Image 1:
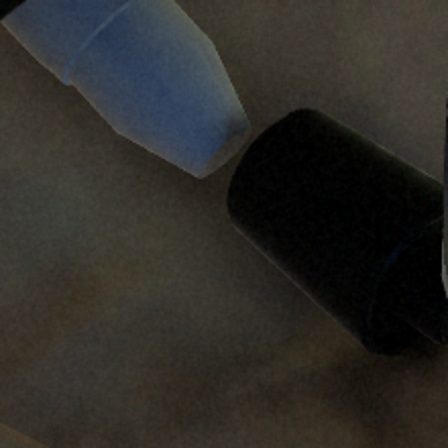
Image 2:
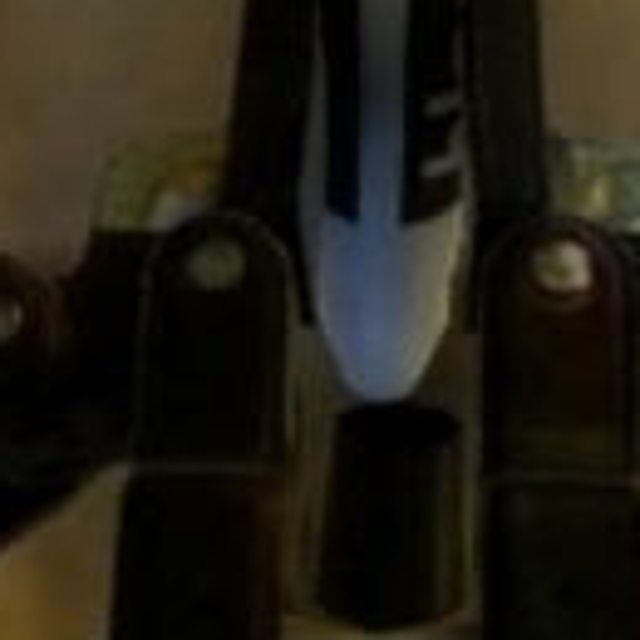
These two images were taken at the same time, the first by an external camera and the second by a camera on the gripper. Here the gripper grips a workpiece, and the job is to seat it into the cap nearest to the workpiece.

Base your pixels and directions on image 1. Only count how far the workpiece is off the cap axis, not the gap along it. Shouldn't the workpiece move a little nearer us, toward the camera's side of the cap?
No
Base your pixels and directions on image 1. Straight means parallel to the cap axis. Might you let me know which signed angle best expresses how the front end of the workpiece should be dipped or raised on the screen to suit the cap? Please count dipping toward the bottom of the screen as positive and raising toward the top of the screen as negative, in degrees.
-10°
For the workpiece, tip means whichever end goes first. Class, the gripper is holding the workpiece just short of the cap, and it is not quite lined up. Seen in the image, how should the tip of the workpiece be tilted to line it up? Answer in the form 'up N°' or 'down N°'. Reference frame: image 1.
up 10°
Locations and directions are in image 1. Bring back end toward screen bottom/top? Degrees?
Toward screen bottom, 10°
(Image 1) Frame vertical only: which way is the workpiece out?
Toward the bottom
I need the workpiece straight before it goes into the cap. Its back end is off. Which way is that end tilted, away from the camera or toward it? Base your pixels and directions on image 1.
Toward the camera.
